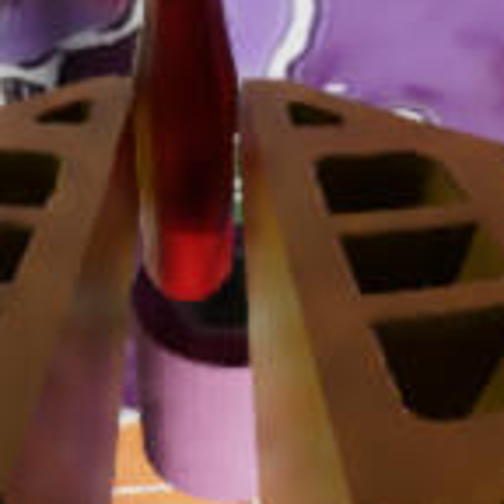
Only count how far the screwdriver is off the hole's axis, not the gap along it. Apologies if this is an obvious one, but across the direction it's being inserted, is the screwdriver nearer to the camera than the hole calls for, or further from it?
nearer

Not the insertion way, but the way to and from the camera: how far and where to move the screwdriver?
4 mm farther from the camera

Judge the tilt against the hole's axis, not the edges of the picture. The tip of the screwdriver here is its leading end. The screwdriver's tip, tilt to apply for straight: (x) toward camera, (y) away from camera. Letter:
x

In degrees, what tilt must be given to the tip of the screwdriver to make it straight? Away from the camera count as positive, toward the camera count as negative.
-4.9°

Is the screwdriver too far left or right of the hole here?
left
